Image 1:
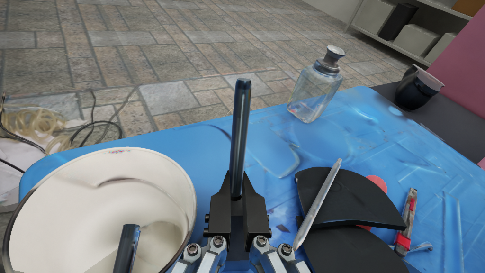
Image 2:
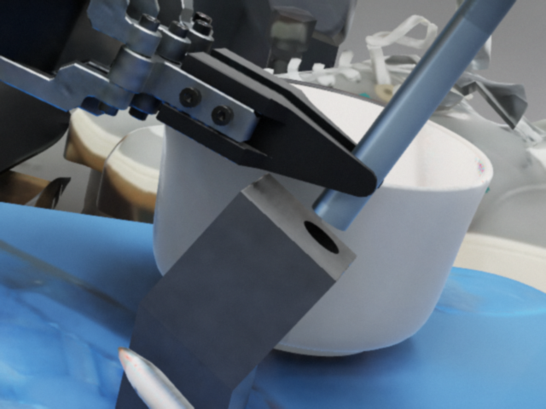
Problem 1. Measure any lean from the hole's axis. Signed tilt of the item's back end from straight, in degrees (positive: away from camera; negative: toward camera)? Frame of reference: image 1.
-6°
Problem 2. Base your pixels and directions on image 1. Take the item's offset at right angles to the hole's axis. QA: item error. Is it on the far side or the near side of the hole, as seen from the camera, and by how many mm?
Near side, 2 mm
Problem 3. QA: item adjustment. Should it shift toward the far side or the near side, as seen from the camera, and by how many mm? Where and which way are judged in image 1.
Far side, 2 mm
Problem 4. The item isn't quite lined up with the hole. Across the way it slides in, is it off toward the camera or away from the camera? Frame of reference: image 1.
toward
